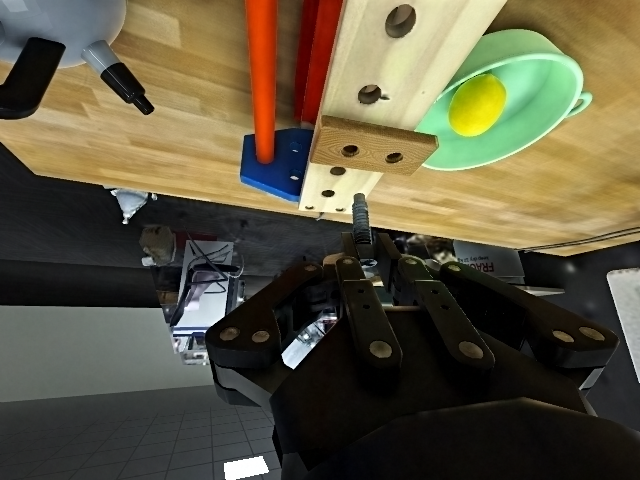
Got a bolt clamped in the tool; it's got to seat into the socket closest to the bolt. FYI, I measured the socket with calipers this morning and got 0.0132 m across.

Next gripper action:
Tilt the bolt's back end 5° farther from the camera, pivoting on its leading end. Move the bolt 4.2 mm left and 8.4 mm closer to the camera. Then push it straight in.
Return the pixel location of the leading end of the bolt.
(359, 195)
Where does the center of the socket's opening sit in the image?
(350, 151)
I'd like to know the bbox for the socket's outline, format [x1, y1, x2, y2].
[341, 145, 359, 157]
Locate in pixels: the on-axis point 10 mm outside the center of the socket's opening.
(350, 162)
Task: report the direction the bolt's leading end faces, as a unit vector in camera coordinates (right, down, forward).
[0.00, -0.91, 0.42]
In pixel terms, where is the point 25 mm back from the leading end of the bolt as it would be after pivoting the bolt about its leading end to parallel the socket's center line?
(361, 227)
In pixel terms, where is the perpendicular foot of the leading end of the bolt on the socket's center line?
(352, 190)
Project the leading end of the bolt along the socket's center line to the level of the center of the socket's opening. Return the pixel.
(356, 158)
